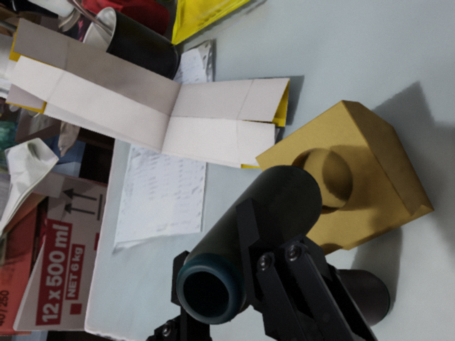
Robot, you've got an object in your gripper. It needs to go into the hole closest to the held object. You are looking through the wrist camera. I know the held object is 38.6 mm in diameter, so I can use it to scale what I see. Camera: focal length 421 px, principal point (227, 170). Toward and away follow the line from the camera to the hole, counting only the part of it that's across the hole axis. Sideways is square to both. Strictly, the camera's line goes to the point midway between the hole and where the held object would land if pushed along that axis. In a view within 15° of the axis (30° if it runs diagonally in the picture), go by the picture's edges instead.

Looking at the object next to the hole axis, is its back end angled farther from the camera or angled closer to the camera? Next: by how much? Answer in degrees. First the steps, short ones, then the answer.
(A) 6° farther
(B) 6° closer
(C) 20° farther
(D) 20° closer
Leading end at (289, 195)
50 mm back along its center line: (261, 228)
If it were straight, that would be at (243, 213)
The difference has a component of 9.9 px closer to the camera
At about 1.94 px/mm, that's 9.9 / 1.94 = 5.1 mm
Its back end leans asin(5.1 / 50) = 6° that way, so its leading end points farther from the camera
=> B

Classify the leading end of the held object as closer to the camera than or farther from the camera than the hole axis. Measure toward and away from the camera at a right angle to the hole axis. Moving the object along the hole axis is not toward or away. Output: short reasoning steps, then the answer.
Leading end at (289, 195), hole at (319, 181)
Gap along the axis ≈ 38.2 mm
Pushed straight in, it lands at (314, 186)
Its miss has a component of 6.5 px farther from the camera
Scale that way ≈ 1.53 px/mm
Offset = 6.5 / 1.53 = 4.2 mm
=> farther

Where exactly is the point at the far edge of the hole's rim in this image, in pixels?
(290, 192)

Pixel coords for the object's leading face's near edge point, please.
(318, 184)

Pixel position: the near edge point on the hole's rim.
(350, 169)

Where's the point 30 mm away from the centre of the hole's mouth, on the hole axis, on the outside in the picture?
(300, 188)

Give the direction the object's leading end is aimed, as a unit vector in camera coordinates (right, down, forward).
[0.38, -0.23, 0.90]

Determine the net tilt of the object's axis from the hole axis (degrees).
12
